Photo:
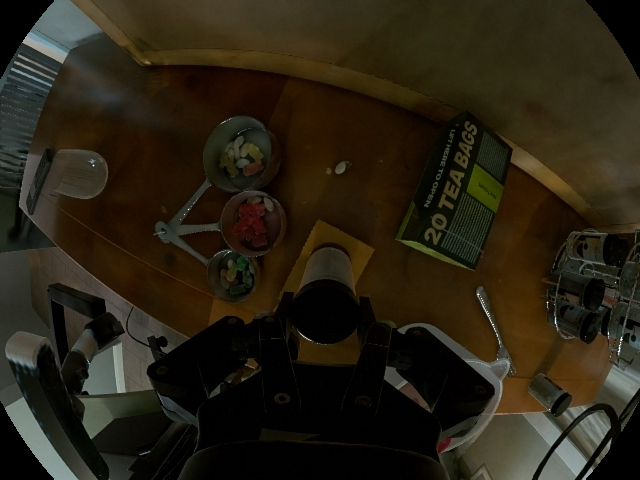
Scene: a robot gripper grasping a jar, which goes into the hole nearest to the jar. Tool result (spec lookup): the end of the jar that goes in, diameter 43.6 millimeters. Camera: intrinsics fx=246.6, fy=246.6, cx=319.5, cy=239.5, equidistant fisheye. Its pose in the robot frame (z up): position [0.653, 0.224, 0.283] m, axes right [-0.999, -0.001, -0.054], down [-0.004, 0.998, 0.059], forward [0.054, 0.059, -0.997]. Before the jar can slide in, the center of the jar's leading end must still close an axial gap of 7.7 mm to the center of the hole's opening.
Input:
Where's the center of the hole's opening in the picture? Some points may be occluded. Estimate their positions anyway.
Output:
(329, 264)

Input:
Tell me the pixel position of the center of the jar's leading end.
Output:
(329, 268)

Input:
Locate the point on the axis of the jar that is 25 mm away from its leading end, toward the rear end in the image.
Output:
(328, 278)

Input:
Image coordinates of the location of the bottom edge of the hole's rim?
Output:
(329, 286)

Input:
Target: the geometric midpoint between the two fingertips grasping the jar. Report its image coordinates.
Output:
(325, 306)

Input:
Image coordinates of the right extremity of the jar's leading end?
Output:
(351, 268)

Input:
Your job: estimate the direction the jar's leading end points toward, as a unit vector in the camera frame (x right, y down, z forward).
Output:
[0.06, -0.25, 0.97]

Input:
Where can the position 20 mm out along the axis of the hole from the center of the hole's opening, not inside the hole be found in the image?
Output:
(329, 267)

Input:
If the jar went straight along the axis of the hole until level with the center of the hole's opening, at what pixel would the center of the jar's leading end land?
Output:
(329, 266)

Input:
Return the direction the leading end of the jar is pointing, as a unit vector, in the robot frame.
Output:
[-0.01, -0.20, -0.98]

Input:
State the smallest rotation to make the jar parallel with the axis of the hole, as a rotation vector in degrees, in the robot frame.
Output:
[11, -1, 0]

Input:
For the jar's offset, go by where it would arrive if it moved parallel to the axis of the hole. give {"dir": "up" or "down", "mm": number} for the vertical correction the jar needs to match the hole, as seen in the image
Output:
{"dir": "up", "mm": 2.4}

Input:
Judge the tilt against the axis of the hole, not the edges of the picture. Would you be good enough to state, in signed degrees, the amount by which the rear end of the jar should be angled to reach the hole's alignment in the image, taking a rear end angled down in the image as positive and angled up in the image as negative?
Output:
-11°

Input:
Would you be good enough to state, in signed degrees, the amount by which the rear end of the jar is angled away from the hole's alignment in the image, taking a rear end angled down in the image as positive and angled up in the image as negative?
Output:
+11°

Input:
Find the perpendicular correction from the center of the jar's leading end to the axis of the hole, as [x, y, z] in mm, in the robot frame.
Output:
[-0.4, -2.4, 0.0]
